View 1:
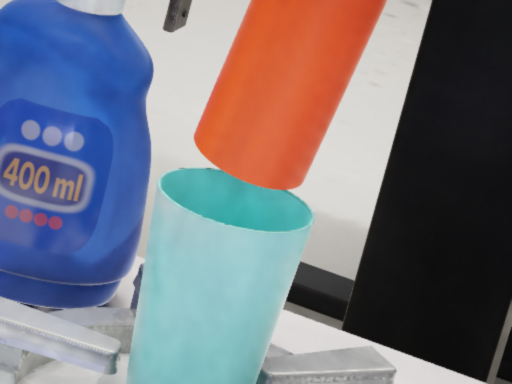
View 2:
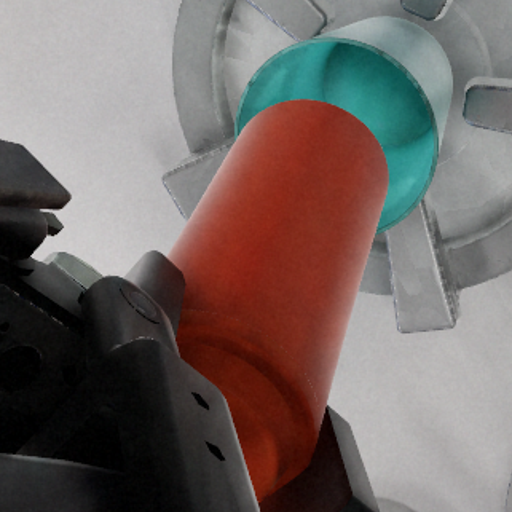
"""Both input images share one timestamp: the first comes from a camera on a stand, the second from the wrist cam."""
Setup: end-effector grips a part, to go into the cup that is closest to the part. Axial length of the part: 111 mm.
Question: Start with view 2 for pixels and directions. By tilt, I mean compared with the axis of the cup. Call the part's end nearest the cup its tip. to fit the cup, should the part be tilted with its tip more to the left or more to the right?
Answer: right

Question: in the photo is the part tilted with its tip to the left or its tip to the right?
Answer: left

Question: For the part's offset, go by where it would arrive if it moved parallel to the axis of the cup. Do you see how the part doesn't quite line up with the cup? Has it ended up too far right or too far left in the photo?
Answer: It's ended up too far left.

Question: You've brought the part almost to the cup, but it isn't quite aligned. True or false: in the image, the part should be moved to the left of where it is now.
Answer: False

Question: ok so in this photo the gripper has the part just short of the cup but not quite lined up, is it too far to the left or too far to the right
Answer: too far to the left

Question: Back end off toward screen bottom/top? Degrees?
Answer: Toward screen bottom, 10°

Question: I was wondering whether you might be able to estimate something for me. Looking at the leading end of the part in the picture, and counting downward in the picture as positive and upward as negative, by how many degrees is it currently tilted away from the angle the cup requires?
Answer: -10°

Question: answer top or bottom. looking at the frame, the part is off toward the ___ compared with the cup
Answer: bottom

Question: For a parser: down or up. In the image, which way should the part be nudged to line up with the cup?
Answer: up
